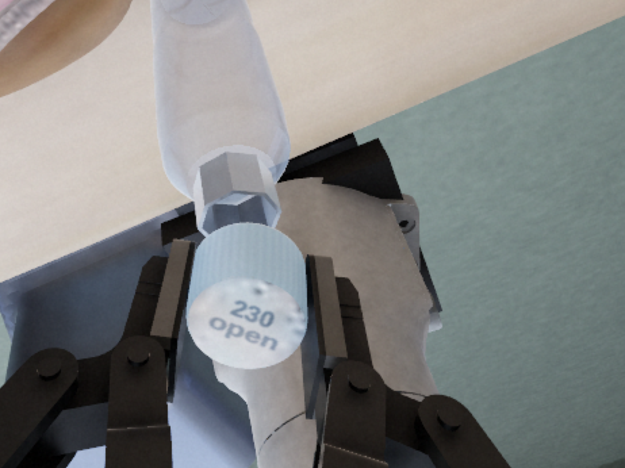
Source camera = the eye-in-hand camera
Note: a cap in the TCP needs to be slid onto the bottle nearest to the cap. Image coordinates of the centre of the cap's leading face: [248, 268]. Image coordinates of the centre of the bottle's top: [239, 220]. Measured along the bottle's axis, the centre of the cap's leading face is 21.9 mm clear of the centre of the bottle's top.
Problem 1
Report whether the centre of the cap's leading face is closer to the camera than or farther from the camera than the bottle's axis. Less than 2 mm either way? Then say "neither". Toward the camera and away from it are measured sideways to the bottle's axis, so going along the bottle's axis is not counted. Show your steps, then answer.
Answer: Leading end at [248, 268], bottle at [239, 220]
Gap along the axis ≈ 21.9 mm
Pushed straight on, it lands at [238, 213]
Its miss has a component of 7.0 px closer to the camera
Scale that way ≈ 2.06 px/mm
Offset = 7.0 / 2.06 = 3.4 mm
=> Closer
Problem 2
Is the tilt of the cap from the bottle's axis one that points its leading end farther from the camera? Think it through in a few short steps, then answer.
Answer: If it were straight, the cap would be seen about 53° from end-on
It's seen about 40° from end-on
Its rear end leans 53 - 40 = 13° closer to the camera, so its leading end points farther from the camera
=> Yes
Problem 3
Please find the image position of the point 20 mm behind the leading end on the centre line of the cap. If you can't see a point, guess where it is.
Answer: [246, 318]
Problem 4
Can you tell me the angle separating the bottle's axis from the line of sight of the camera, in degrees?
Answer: 49°
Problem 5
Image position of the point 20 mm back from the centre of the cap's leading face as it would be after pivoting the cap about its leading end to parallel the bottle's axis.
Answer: [260, 329]
